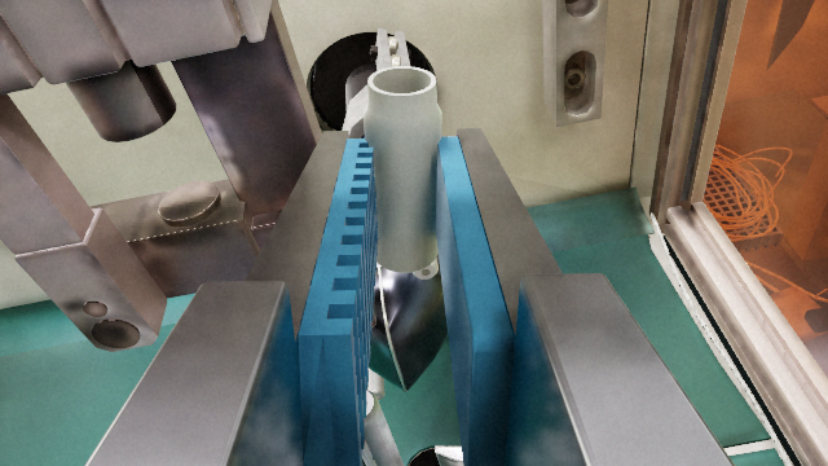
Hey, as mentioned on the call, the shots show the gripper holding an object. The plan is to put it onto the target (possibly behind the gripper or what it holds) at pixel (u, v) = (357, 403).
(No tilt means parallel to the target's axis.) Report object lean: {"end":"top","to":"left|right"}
{"end":"top","to":"right"}
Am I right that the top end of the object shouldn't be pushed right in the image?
Yes
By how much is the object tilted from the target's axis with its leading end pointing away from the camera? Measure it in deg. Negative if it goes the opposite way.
-2
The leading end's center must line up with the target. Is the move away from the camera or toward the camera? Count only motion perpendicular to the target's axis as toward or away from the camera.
toward
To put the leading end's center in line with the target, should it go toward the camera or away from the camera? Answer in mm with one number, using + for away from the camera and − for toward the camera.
-6
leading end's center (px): (405, 252)
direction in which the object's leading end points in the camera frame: [0.01, 0.78, 0.63]
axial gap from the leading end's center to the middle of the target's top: 27 mm
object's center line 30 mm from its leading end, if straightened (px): (365, 95)
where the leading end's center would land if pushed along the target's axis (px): (429, 346)
